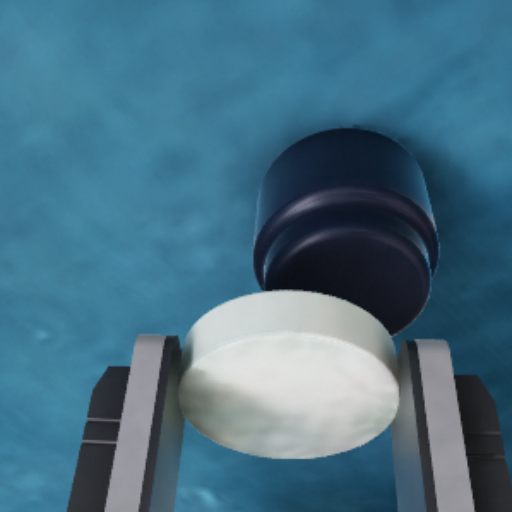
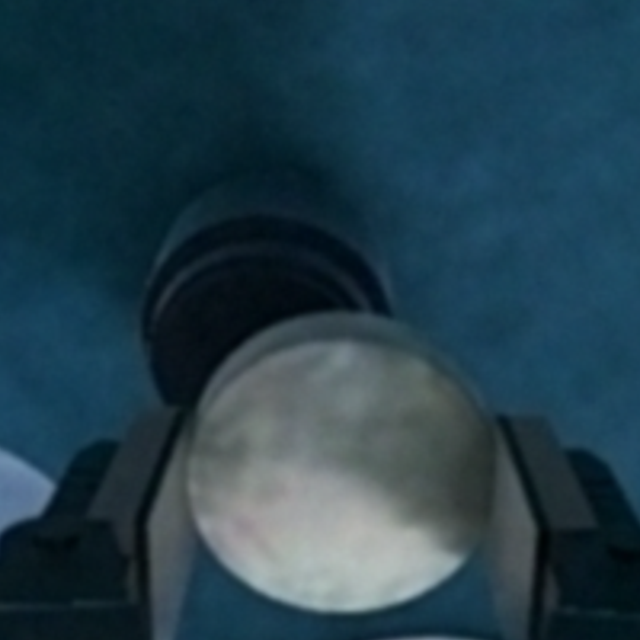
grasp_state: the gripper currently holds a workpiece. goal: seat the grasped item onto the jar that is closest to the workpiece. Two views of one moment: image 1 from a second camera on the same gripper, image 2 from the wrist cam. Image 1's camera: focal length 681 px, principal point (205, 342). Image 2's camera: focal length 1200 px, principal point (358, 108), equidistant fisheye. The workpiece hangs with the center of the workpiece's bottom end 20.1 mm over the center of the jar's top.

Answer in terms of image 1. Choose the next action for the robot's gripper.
Swing the workpiece's rear end 4° closer to the camera, pivoting on its leading end. Shift the workpiece 12 mm right and 3 mm farther from the camera. Then slide it straight on.
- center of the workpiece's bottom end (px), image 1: (286, 360)
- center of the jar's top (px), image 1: (346, 295)
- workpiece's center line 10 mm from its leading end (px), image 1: (286, 404)
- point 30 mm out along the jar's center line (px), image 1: (353, 409)
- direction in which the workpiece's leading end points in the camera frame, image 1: [0.08, -0.78, 0.62]
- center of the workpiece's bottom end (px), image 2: (342, 448)
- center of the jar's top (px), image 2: (261, 367)
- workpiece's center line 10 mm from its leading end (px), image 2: (341, 483)
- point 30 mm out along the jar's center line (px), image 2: (247, 474)
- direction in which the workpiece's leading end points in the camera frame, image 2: [-0.01, -0.18, 0.98]
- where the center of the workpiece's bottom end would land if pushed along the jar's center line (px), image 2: (342, 379)
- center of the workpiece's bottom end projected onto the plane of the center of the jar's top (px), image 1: (288, 289)
